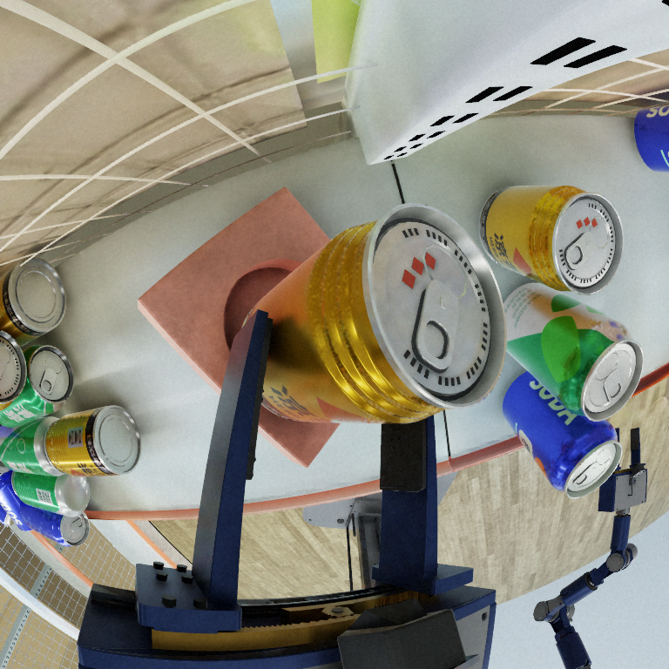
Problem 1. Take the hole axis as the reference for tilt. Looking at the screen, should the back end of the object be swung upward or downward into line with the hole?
downward
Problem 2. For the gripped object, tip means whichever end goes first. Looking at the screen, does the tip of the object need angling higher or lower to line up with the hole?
Higher
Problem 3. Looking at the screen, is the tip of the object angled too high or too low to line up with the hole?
Too low
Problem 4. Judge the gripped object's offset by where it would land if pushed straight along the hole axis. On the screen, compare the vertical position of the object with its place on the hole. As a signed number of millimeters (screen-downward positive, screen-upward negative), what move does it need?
-15 mm
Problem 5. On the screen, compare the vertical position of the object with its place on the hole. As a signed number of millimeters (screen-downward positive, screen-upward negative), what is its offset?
+15 mm
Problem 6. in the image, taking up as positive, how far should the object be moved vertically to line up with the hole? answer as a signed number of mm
+15 mm
